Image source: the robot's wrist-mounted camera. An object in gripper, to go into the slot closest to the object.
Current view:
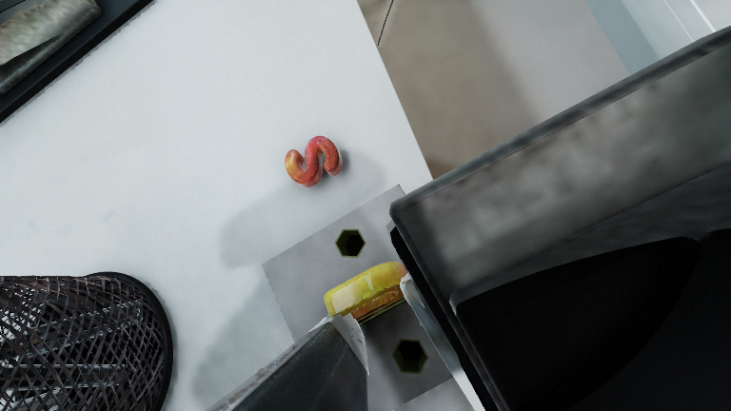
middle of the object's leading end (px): (382, 296)
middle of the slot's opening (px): (378, 296)
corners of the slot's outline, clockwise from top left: (336, 302), (406, 262), (422, 290), (350, 330)
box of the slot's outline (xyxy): [336, 262, 422, 330]
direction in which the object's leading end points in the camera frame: [0.34, 0.38, 0.86]
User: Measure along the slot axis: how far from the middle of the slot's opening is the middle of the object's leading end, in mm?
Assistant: Unclear from nearly end-on: probably 0 to 5 mm. A side view would help.
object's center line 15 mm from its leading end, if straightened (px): (375, 299)
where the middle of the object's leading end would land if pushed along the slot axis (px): (383, 295)
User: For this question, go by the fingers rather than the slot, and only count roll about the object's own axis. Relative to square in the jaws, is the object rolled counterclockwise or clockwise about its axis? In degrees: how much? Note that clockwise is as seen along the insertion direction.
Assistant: 0°
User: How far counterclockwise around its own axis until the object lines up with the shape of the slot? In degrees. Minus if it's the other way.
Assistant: 2
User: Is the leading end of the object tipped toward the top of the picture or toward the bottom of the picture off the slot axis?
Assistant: down
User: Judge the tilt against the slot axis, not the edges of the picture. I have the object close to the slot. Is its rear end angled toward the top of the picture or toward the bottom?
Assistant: Top
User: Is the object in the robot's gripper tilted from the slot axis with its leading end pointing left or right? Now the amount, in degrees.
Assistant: 10° right
